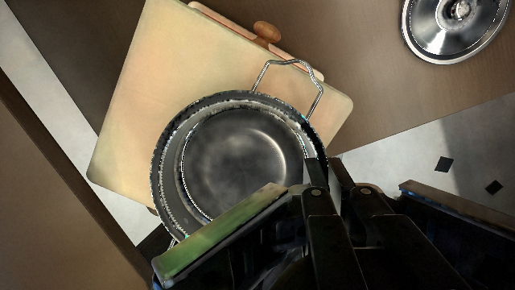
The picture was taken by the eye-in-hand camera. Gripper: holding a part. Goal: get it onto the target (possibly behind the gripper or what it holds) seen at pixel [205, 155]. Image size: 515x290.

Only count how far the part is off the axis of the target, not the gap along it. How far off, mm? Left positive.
-28 mm
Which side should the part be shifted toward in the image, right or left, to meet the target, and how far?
Left, 28 mm
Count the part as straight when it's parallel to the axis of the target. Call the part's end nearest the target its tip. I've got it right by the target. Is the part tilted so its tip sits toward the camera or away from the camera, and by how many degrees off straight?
Tip away from the camera, 16°
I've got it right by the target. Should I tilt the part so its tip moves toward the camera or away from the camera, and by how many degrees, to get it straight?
Tip toward the camera, 16°
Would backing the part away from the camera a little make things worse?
No
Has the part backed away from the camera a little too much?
No
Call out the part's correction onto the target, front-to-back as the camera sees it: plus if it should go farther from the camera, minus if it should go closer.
+11 mm
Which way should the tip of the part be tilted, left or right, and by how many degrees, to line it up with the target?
Left, 5 degrees
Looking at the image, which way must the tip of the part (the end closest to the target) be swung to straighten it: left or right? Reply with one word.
left
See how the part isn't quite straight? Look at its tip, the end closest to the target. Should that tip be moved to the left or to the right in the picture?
Left
